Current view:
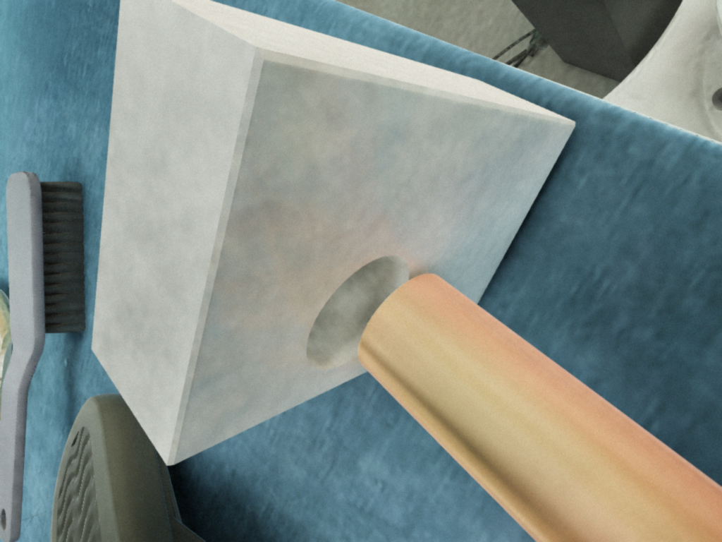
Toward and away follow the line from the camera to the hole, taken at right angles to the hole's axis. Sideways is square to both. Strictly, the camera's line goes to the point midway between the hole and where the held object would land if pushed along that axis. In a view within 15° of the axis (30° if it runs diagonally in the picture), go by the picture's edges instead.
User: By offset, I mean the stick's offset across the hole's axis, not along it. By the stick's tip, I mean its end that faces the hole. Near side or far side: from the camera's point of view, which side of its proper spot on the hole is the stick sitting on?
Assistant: Far side
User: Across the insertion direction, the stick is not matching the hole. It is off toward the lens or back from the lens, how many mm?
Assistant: Back from the lens, 14.2 mm.
